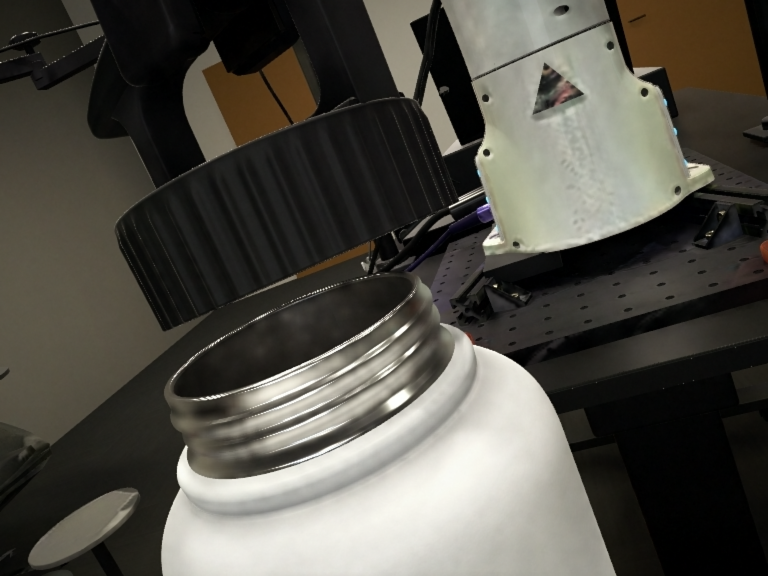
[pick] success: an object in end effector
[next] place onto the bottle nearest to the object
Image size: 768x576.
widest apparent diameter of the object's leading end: 324 px
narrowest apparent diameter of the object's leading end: 4 px
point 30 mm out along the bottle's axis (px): [231, 194]
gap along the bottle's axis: 9.2 mm
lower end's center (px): [314, 265]
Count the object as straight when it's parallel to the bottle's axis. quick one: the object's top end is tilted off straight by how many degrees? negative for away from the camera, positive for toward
-9.0°
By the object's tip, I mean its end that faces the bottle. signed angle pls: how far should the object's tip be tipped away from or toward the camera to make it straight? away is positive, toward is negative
+9.0°
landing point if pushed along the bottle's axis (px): [331, 303]
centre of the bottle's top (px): [292, 327]
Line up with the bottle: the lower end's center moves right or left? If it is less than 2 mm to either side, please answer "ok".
left
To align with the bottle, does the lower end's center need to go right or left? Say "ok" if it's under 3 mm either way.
left
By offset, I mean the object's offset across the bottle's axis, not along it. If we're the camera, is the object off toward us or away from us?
away from us
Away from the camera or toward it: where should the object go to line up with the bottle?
Toward it
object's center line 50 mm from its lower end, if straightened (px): [214, 37]
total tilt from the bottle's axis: 9.0°
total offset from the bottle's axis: 11.0 mm
